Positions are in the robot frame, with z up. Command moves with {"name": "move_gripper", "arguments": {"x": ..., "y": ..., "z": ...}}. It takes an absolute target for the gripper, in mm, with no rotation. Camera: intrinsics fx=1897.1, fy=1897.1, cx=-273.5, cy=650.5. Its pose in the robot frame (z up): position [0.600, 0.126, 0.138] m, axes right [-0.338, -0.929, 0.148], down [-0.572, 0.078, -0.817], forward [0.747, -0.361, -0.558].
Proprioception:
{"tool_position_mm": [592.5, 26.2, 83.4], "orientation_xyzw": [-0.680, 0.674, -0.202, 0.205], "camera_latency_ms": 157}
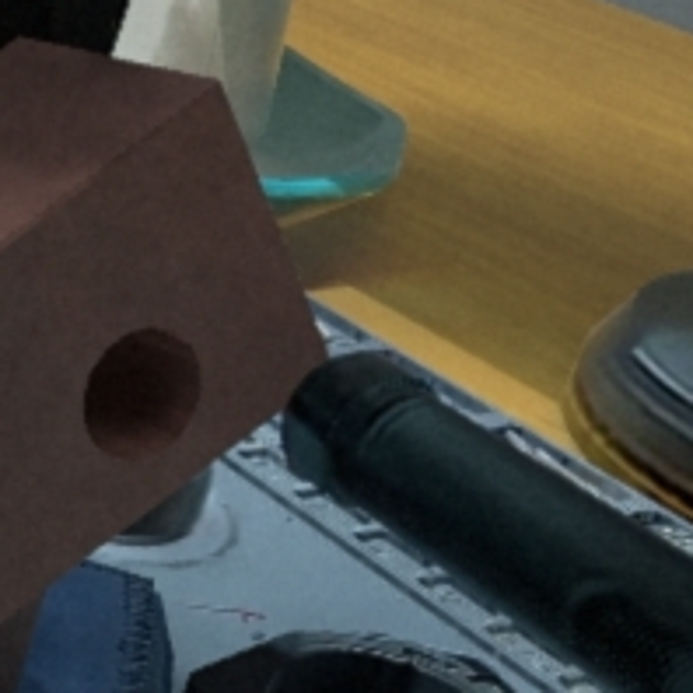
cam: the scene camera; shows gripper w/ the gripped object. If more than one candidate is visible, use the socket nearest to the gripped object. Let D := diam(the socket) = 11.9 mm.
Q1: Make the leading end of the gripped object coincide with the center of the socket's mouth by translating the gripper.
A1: {"name": "move_gripper", "arguments": {"x": 609.7, "y": 31.4, "z": 76.0}}
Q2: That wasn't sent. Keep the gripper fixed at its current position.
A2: {"name": "move_gripper", "arguments": {"x": 592.5, "y": 26.2, "z": 83.4}}
